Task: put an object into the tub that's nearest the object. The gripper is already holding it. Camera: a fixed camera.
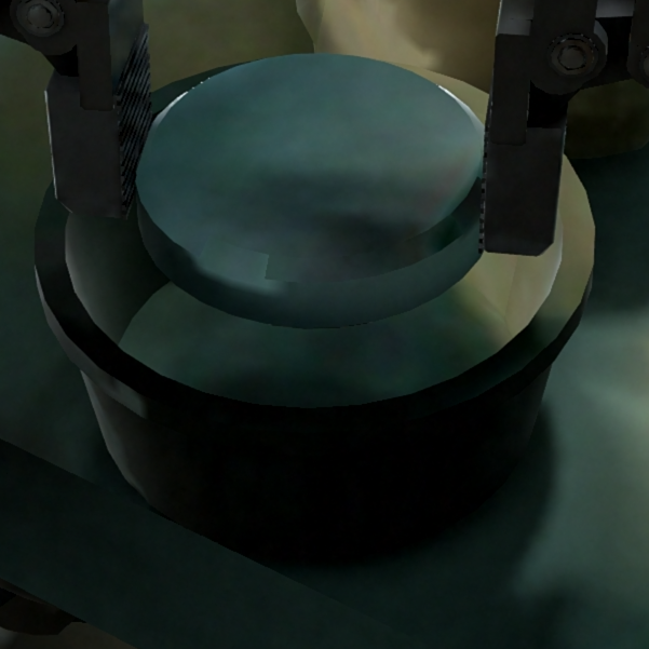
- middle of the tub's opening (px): (311, 226)
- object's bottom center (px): (315, 219)
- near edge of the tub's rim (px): (315, 408)
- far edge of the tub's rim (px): (307, 72)
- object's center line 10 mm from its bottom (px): (314, 156)
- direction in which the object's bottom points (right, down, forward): [0.05, 0.78, 0.62]
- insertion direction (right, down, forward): [0.06, 0.76, 0.65]
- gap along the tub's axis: 8.2 mm
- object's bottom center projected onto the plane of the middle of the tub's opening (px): (316, 268)
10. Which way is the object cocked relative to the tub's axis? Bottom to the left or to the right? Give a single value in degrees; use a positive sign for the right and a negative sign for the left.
-0.3
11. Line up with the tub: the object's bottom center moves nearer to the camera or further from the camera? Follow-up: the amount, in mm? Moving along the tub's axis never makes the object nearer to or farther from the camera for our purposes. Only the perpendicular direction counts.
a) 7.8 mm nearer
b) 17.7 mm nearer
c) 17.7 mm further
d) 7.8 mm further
d
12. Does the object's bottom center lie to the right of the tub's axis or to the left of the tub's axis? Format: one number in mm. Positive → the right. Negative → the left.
+0.6
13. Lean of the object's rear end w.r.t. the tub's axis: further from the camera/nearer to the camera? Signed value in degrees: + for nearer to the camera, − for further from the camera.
-2.0
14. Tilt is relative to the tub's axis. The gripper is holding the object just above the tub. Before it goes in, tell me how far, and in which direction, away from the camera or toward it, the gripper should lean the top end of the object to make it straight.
2.0 degrees, toward the camera
